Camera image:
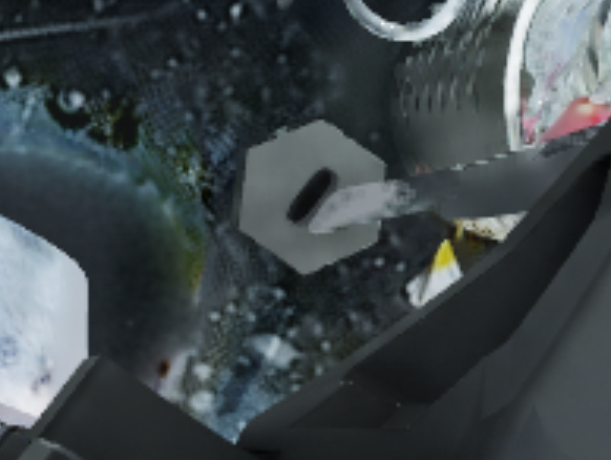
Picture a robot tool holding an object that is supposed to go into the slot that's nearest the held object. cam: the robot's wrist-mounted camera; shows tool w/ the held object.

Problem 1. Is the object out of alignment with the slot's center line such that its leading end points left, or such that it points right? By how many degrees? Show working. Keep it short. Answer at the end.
Leading end at (320, 212)
50 mm back along its center line: (366, 205)
If it were straight, that would be at (351, 230)
The difference has a component of 15.5 px right
At about 3.41 px/mm, that's 15.5 / 3.41 = 4.5 mm
Its tail end leans asin(4.5 / 50) = 5° that way, so its leading end points left
Final answer: Left, 5°
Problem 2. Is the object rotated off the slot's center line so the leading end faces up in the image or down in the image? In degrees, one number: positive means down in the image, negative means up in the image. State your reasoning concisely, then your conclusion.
Leading end at (320, 212)
50 mm back along its center line: (366, 205)
If it were straight, that would be at (351, 230)
The difference has a component of 24.2 px up in the image
At about 3.35 px/mm, that's 24.2 / 3.35 = 7.2 mm
Its tail end leans asin(7.2 / 50) = 8° that way, so its leading end points down in the image
Final answer: 8
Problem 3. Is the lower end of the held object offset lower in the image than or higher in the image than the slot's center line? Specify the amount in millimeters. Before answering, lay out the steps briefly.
Leading end at (320, 212), slot at (312, 197)
Gap along the axis ≈ 3.3 mm
Pushed straight in, it lands at (319, 211)
Its miss has a component of 14.8 px down in the image
Scale that way ≈ 2.81 px/mm
Offset = 14.8 / 2.81 = 5.3 mm
Final answer: Lower, 5.3 mm
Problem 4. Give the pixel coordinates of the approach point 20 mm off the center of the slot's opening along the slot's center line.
(323, 202)
